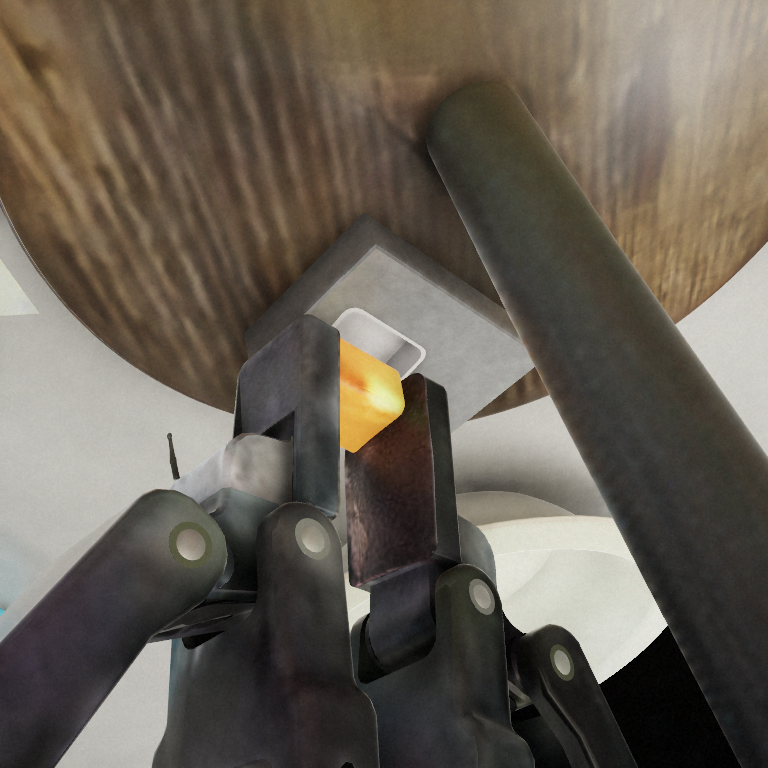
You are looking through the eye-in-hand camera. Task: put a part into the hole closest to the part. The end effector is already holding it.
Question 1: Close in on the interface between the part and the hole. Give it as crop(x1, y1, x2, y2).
crop(120, 160, 440, 480)
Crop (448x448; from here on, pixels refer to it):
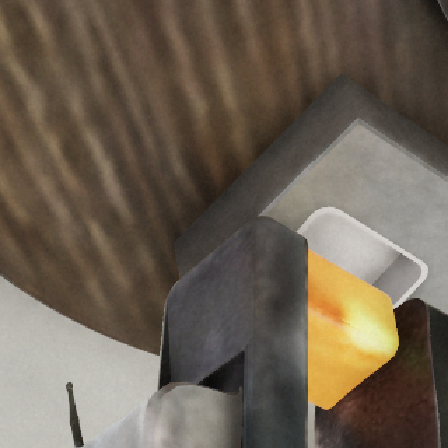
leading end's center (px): (307, 294)
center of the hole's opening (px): (344, 277)
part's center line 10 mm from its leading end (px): (318, 351)
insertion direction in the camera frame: [-0.23, -0.72, 0.66]
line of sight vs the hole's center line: 46.9 degrees
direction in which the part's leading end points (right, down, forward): [-0.19, -0.75, 0.63]
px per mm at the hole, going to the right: 6.6
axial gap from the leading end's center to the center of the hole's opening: 11.9 mm
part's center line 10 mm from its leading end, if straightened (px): (322, 348)
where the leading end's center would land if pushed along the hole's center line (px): (290, 236)

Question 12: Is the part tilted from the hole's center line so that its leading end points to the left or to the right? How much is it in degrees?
3.0 degrees right

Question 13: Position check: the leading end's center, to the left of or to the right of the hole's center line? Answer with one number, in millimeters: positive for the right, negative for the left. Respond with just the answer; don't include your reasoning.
-5.9

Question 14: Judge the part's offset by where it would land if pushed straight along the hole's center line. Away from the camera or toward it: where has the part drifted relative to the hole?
Toward it
